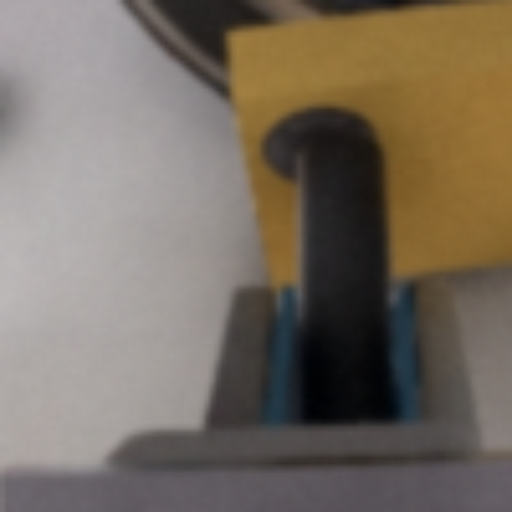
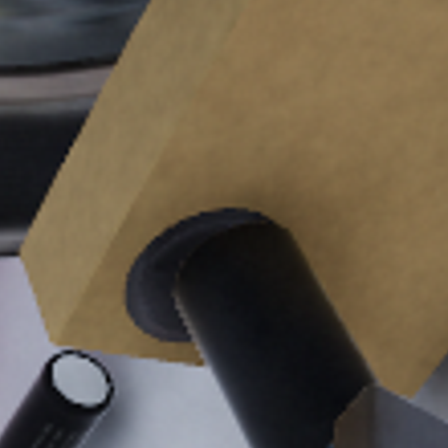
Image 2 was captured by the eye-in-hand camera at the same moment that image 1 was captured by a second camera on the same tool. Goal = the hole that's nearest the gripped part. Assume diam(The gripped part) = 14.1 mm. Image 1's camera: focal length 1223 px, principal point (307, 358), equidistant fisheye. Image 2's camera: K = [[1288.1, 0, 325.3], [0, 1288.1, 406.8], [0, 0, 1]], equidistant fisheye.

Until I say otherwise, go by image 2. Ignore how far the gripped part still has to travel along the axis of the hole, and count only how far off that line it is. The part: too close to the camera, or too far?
Too close
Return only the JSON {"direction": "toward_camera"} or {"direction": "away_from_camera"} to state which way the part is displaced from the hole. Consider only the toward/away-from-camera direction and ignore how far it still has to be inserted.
{"direction": "toward_camera"}
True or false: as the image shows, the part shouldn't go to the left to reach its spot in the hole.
False
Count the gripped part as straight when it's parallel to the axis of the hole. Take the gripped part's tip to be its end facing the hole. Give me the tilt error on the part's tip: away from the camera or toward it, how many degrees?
Toward the camera, 8.6°
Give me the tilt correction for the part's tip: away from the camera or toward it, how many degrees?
Away from the camera, 8.6°
